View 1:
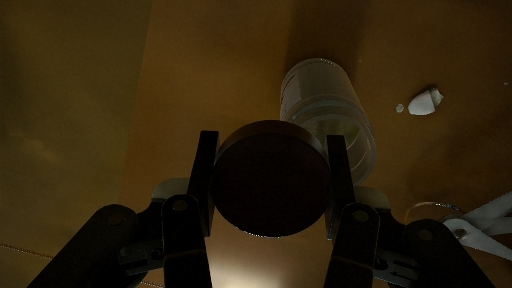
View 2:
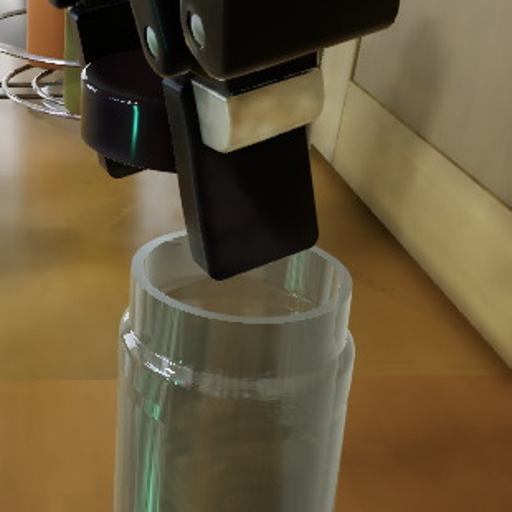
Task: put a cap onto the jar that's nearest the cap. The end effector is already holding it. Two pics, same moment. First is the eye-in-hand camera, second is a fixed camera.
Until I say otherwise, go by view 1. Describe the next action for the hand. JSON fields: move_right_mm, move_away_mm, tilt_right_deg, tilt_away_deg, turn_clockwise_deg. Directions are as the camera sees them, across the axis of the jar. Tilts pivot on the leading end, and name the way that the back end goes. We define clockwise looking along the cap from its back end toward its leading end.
{"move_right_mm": 23.7, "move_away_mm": 4.7, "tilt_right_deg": -1, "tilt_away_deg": -1, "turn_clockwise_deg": 0}
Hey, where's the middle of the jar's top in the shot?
(329,156)
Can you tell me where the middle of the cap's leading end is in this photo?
(271,172)
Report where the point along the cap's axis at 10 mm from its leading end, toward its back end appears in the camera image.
(271,186)
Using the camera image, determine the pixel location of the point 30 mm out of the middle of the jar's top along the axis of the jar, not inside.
(338,195)
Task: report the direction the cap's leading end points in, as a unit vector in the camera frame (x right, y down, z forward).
[0.04, -0.45, 0.89]
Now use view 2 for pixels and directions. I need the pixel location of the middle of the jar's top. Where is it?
(240,270)
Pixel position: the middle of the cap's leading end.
(194,134)
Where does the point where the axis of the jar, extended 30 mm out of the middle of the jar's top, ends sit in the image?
(253,106)
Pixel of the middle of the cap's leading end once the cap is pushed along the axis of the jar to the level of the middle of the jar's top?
(189,218)
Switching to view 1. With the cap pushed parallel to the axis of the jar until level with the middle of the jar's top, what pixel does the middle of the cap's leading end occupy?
(272,151)
